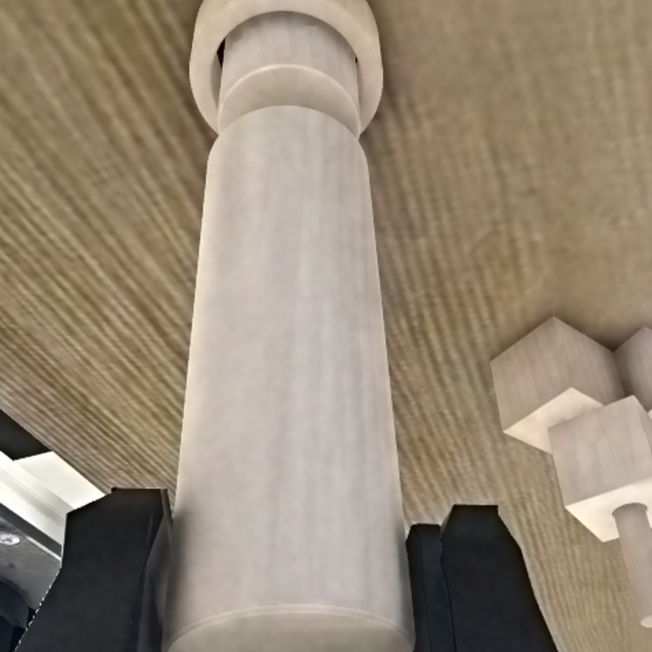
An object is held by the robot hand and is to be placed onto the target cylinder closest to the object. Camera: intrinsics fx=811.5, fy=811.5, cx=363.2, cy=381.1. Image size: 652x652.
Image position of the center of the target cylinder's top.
(289, 131)
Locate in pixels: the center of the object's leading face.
(288, 175)
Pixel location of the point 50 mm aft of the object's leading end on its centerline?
(288, 387)
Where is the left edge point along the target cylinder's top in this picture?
(216, 128)
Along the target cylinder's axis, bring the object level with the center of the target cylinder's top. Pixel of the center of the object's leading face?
(289, 117)
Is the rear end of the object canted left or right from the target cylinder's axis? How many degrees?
0°
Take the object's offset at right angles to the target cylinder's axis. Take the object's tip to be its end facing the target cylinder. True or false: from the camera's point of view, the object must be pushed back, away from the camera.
True
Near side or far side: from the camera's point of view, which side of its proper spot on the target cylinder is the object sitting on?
Near side
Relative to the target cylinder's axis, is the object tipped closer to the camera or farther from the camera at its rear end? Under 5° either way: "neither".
neither
